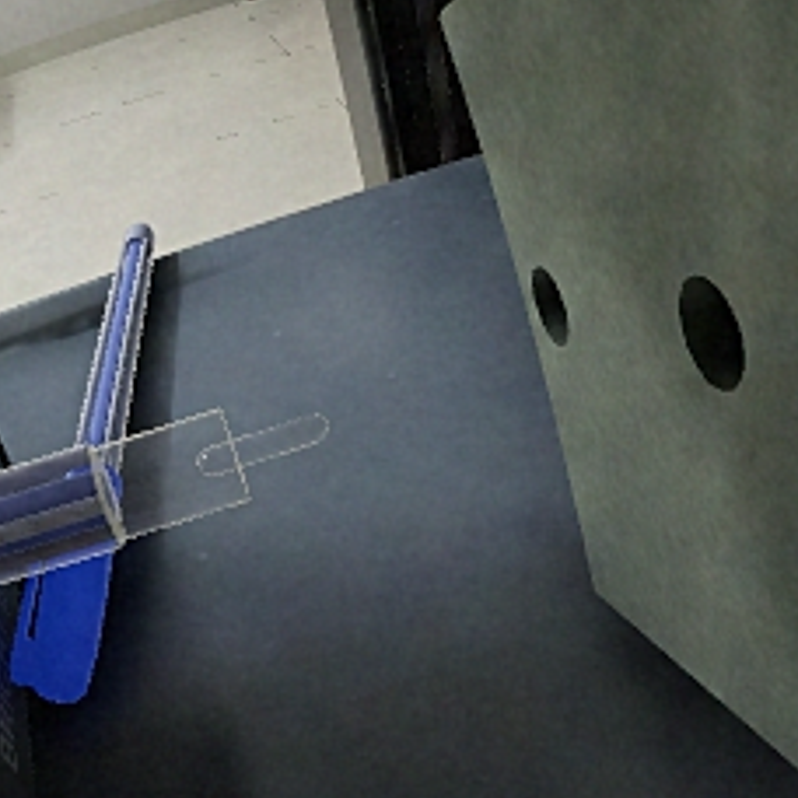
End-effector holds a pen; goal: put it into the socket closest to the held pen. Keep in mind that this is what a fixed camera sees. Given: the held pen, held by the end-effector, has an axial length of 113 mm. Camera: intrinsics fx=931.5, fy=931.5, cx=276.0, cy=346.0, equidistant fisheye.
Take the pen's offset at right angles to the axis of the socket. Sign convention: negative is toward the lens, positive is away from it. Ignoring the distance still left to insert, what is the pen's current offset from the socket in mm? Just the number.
1.0

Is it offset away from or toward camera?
Away

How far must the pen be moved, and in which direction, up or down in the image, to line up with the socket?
3.2 mm down

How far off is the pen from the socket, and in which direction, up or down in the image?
3.2 mm up

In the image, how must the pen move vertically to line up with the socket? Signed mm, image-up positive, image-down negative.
-3.2 mm
